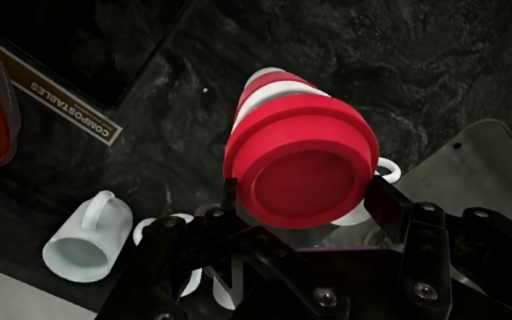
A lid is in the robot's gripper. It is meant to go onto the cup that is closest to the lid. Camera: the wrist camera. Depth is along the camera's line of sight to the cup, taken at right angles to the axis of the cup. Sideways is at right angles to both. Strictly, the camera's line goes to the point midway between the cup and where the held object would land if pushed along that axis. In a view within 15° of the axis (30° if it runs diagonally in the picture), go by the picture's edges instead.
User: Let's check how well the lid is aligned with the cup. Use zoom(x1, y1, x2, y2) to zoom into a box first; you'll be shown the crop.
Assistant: zoom(120, 0, 400, 280)
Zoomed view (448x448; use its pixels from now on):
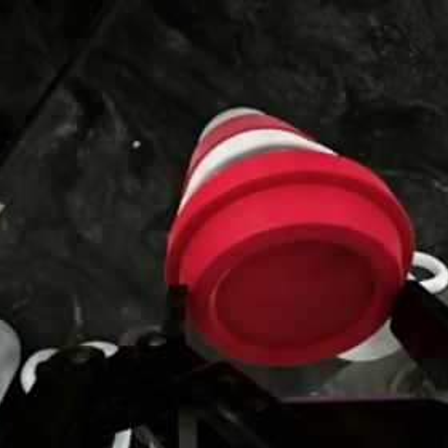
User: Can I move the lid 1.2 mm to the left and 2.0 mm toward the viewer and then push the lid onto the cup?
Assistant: No. That move goes the wrong way. Swing the lid's tail end 6 deg to the right and 13 deg toward the viewer, pivoting on its leading end. Shift the lid 1.2 mm to the left and 2.0 mm away from the viewer. Then guide it straight on.
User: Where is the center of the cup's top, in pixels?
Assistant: (275,241)
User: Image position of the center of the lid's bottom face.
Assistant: (283,253)
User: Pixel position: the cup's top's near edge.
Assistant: (238,149)
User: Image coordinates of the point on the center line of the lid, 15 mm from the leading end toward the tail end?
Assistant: (289,278)
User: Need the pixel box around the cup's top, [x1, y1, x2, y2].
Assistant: [175, 140, 374, 323]
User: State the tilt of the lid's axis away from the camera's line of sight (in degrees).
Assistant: 43
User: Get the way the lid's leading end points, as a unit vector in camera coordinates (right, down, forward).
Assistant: [-0.04, -0.66, 0.75]
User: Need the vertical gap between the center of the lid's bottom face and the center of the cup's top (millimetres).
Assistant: 16.1
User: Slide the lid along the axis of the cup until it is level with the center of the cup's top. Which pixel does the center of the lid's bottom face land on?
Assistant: (276,236)
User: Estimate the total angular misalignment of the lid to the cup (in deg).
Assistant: 15
